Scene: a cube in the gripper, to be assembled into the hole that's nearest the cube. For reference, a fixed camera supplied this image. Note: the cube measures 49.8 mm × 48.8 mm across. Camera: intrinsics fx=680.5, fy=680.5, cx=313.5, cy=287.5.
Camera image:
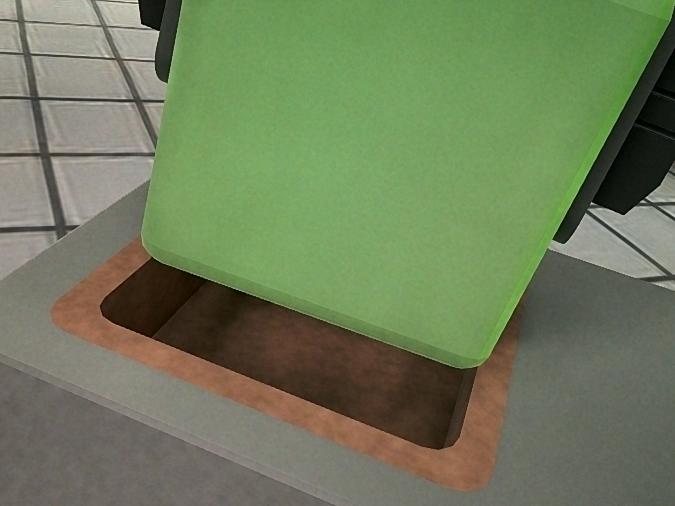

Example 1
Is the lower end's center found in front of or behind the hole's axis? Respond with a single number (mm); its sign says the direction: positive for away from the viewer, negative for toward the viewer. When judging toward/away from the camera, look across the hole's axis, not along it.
0.1

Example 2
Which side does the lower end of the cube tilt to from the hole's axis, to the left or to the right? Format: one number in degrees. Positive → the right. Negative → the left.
-5.7

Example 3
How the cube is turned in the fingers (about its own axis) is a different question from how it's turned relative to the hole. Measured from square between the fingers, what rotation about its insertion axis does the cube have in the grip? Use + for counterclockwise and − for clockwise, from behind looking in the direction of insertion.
7.9°

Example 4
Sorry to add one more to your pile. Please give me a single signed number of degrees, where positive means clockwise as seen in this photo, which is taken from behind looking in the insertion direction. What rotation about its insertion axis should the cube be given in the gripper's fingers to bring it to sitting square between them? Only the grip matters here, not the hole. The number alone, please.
7.9

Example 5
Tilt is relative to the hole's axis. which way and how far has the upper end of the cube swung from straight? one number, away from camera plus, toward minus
+4.0°

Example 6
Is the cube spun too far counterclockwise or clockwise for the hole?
Counterclockwise

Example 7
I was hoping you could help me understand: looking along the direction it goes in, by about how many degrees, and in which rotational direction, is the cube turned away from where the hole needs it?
8.6° counterclockwise
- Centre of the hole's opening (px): (325, 285)
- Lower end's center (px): (332, 246)
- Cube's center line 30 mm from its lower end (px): (395, 67)
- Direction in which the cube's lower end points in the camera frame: [-0.28, 0.81, 0.51]
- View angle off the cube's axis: 63.2°

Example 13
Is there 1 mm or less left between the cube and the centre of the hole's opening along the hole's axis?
No
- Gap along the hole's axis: 7.7 mm
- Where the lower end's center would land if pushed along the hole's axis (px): (324, 284)
